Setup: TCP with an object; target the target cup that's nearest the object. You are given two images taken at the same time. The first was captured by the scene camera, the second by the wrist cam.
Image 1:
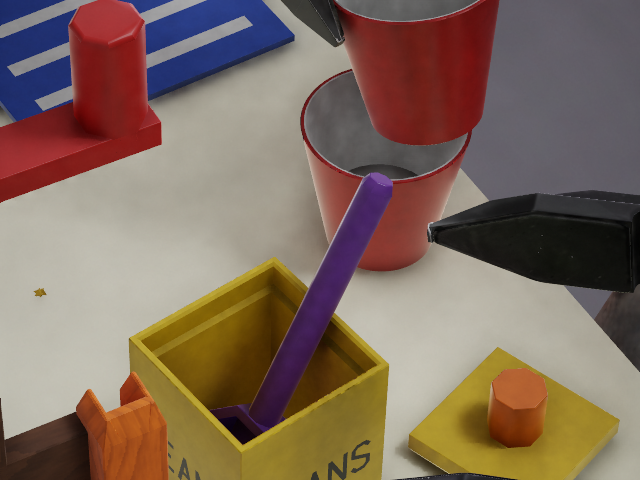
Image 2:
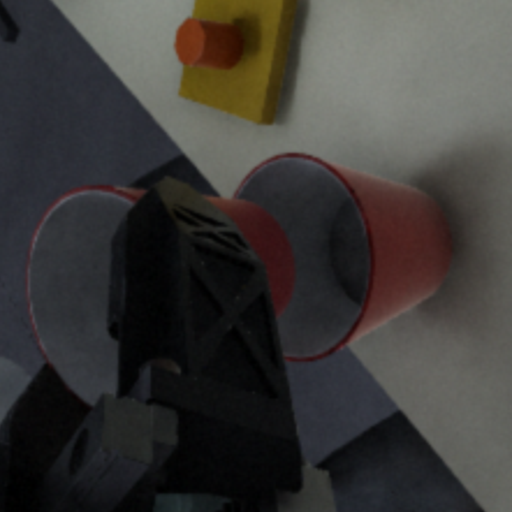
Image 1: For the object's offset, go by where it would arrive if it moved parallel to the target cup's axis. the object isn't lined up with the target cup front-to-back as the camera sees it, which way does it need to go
back, away from the camera
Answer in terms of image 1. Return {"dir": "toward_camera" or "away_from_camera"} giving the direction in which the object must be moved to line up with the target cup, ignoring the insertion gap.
{"dir": "away_from_camera"}
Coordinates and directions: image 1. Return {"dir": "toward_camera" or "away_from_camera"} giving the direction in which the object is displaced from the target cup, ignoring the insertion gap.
{"dir": "toward_camera"}
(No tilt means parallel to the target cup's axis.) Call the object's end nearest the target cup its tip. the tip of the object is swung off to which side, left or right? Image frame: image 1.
right
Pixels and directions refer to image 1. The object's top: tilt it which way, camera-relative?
Toward the camera.
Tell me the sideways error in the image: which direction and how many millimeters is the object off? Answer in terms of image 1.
Right, 12.5 mm
